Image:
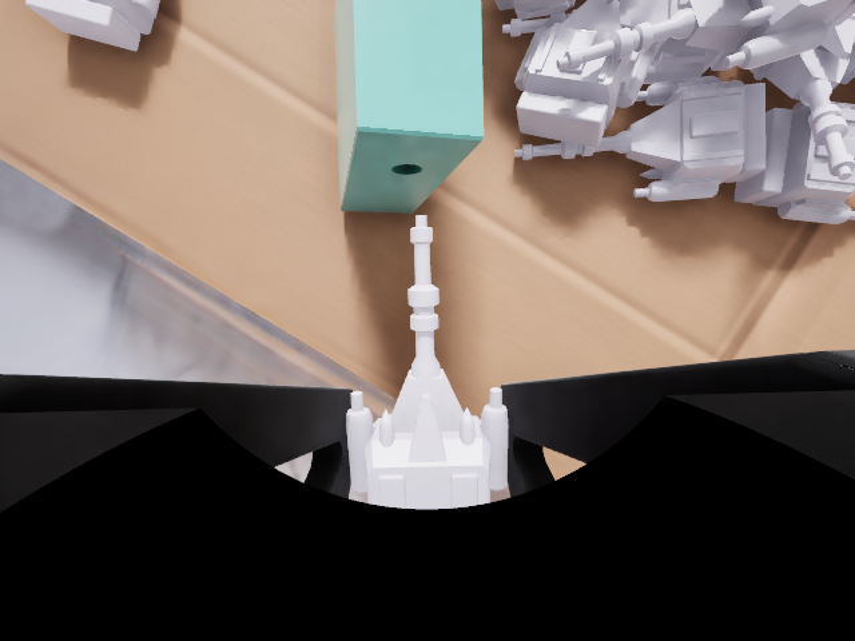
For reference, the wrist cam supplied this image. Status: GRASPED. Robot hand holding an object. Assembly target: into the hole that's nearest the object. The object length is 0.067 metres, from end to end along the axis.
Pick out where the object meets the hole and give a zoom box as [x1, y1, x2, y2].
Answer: [280, 130, 590, 440]
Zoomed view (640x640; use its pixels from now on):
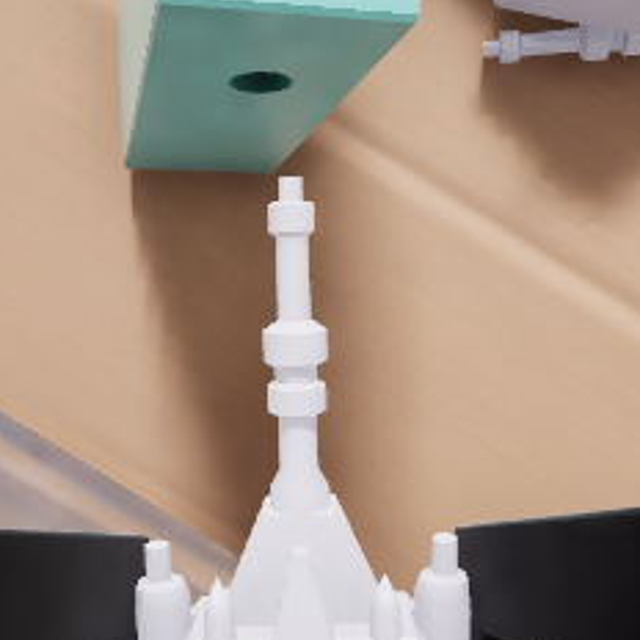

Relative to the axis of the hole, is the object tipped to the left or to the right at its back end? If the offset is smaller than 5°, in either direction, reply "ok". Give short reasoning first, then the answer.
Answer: Leading end at (290, 176)
30 mm back along its center line: (299, 481)
If it were straight, that would be at (298, 494)
The difference has a component of 2.4 px to the right
At about 10.17 px/mm, that's 2.4 / 10.17 = 0.2 mm
Its back end leans asin(0.2 / 30) = 0° that way
Answer: ok

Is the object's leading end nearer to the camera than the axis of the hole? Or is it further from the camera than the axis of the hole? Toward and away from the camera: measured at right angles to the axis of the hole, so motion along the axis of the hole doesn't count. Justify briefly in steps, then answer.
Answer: Leading end at (290, 176), hole at (261, 82)
Gap along the axis ≈ 11.8 mm
Pushed straight in, it lands at (286, 50)
Its miss has a component of 31.8 px nearer to the camera
Scale that way ≈ 3.49 px/mm
Offset = 31.8 / 3.49 = 9.1 mm
Answer: Nearer

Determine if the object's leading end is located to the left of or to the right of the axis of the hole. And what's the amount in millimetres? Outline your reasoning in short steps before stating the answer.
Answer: Leading end at (290, 176), hole at (261, 82)
Gap along the axis ≈ 11.8 mm
Pushed straight in, it lands at (286, 50)
Its miss has a component of 26.4 px to the right
Scale that way ≈ 10.12 px/mm
Offset = 26.4 / 10.12 = 2.6 mm
Answer: Right, 2.6 mm

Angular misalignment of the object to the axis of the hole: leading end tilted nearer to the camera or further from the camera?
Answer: Nearer

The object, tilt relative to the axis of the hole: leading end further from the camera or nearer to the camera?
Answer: Nearer

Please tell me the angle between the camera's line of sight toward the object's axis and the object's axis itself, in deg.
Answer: 88°

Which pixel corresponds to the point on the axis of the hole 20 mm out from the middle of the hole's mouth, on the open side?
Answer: (266, 275)

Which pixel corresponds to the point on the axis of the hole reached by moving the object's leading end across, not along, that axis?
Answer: (264, 196)
